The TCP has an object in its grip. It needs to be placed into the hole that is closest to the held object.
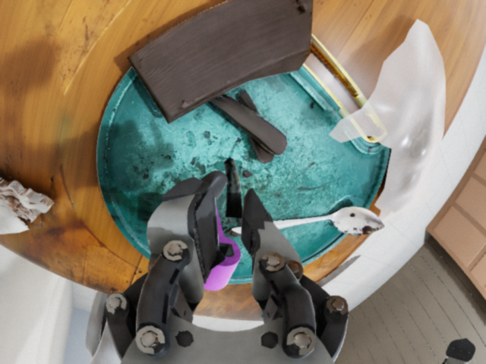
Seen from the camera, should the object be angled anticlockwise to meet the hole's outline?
Yes

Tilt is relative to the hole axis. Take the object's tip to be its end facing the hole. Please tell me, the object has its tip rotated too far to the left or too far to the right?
Too far to the right.

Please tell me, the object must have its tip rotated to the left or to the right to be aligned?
To the left.

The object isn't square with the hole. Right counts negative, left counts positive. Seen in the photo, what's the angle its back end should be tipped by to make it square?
-18.3°

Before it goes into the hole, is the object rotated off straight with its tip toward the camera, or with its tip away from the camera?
It's rotated with its tip away from the camera.

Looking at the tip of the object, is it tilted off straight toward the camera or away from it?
Away

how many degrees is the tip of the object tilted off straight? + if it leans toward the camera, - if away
-11.0°
